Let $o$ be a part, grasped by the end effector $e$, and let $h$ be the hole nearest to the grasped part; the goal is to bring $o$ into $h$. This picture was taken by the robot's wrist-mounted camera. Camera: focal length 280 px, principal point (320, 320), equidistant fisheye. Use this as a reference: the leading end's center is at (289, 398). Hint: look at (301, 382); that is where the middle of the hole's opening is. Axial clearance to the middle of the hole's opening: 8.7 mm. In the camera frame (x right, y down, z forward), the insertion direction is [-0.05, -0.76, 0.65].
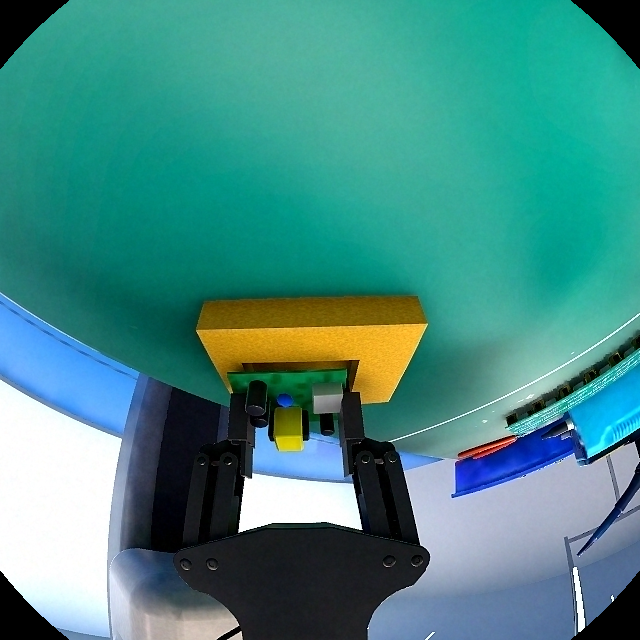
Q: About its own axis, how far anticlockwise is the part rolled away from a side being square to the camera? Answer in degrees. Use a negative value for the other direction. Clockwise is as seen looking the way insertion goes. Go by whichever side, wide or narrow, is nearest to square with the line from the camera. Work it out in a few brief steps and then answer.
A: Across its leading end, its midline runs from (236, 398) to (344, 395)
Square to the camera, that would run from (235, 395) to (343, 398)
So it's rolled about 5° anticlockwise
Final answer: +5
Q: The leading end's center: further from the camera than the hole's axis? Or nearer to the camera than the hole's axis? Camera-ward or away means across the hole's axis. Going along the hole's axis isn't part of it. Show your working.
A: Leading end at (289, 398), hole at (301, 382)
Gap along the axis ≈ 8.7 mm
Pushed straight in, it lands at (289, 380)
Its miss has a component of 1.8 px nearer to the camera
Scale that way ≈ 1.01 px/mm
Offset = 1.8 / 1.01 = 1.8 mm
Final answer: nearer
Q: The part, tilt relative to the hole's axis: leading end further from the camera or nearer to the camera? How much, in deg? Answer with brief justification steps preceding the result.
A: If it were straight, the part would be seen about 66° from end-on
It's seen about 53° from end-on
Its tail end leans 66 - 53 = 13° nearer to the camera, so its leading end points further from the camera
Final answer: further, 13°
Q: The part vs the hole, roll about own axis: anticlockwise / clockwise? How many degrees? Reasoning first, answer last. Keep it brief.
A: Across its leading end, its midline runs from (236, 398) to (344, 395)
Matched to the hole, that would run from (236, 398) to (344, 395)
So it's rolled about 0°
Final answer: 0°
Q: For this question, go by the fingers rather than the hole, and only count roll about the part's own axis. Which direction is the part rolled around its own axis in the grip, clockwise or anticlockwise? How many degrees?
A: anticlockwise, 2°
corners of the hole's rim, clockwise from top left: (241, 362), (359, 359), (350, 396), (256, 399)
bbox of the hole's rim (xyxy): [241, 359, 359, 399]
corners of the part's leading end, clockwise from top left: (226, 371), (346, 367), (341, 417), (244, 420)
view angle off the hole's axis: 62°
